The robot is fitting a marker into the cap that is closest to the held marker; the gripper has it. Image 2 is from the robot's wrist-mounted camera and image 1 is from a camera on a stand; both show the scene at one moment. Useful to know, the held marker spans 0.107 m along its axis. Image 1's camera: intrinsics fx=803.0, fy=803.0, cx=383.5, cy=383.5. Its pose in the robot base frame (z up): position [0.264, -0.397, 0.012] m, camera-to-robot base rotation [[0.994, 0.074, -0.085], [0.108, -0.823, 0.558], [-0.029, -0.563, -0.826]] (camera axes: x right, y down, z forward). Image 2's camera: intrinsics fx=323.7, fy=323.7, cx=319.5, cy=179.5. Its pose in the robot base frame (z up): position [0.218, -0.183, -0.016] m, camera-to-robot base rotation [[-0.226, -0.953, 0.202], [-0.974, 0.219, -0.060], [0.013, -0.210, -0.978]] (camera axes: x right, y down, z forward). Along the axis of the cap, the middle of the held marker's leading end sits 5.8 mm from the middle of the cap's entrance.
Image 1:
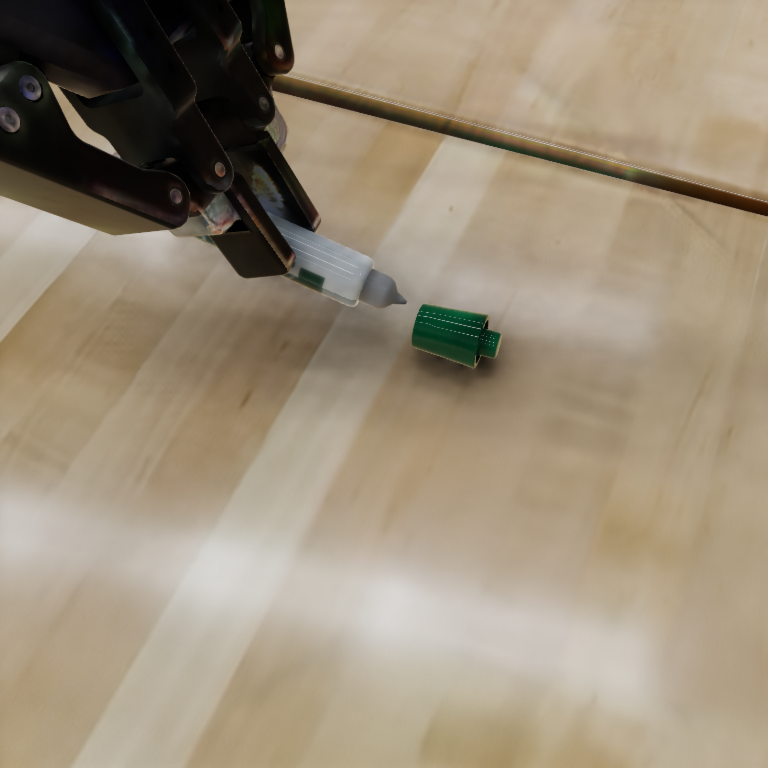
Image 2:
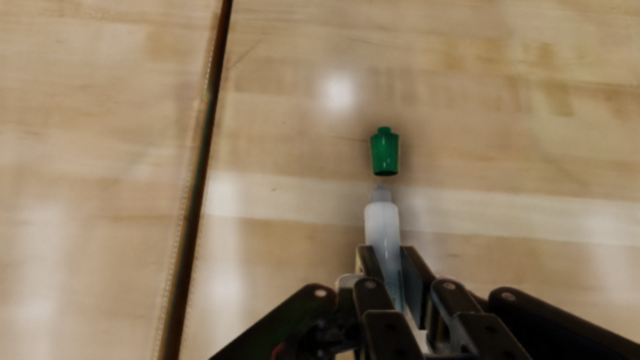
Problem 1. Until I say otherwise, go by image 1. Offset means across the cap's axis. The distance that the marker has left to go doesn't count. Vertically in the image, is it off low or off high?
High
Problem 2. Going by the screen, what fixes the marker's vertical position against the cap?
Bring it lower
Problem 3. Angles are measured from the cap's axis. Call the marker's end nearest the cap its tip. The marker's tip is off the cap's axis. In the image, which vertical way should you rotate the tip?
Up
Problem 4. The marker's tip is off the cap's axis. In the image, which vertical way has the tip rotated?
Down
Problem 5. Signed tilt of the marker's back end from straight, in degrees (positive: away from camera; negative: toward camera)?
-11°
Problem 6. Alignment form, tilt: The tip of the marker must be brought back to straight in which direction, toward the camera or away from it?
The tip must be brought back 11° toward the camera.
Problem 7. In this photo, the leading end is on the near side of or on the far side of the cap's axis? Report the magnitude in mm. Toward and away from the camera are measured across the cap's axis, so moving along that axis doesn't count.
0 mm
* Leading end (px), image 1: (406, 302)
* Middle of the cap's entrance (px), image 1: (418, 325)
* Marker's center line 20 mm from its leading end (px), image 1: (351, 278)
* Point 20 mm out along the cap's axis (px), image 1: (362, 310)
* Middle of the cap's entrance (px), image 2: (385, 173)
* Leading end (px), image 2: (378, 181)
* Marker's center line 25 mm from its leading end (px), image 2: (381, 224)
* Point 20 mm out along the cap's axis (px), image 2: (386, 207)
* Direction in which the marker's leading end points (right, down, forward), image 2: [0.02, -0.89, 0.45]
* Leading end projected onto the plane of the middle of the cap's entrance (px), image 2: (378, 171)
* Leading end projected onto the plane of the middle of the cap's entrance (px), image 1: (423, 307)
